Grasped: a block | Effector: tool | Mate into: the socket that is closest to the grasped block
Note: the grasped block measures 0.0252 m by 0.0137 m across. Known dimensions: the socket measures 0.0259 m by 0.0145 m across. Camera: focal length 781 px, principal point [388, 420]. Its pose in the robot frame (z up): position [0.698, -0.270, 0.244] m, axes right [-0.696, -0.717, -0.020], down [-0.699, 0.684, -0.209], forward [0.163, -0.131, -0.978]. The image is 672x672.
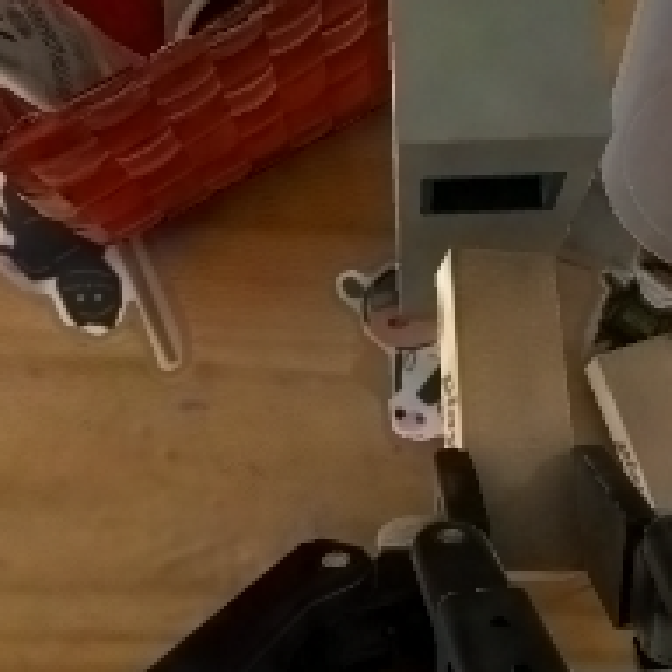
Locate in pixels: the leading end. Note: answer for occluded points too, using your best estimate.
[493, 264]
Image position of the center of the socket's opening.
[490, 194]
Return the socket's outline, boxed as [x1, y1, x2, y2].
[431, 175, 554, 212]
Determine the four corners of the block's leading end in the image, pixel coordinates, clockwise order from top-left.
[450, 244], [554, 253], [533, 282], [435, 275]
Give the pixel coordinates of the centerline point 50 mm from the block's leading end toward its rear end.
[509, 464]
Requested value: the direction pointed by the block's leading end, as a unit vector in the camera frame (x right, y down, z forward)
[-0.02, -0.94, 0.34]
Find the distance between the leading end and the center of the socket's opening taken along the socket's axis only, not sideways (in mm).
10.2 mm
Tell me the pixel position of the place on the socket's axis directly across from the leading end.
[493, 236]
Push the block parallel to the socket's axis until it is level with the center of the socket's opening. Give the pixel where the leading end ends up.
[491, 225]
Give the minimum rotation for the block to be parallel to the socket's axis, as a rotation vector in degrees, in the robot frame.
[-5, -6, 1]
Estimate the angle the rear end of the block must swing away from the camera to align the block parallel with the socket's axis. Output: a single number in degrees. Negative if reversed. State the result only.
8
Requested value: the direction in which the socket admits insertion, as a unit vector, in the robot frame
[0.74, -0.67, 0.00]
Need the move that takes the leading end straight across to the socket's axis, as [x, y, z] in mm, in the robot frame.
[1.2, 1.3, 15.3]
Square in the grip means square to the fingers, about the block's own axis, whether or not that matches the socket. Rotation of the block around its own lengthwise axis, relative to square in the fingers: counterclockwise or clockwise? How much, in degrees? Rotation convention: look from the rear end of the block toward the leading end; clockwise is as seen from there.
Clockwise, 10°
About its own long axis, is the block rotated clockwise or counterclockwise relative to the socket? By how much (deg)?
Clockwise, 12°
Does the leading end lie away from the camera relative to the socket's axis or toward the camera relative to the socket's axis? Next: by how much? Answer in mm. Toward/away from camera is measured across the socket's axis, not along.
Away, 15.4 mm
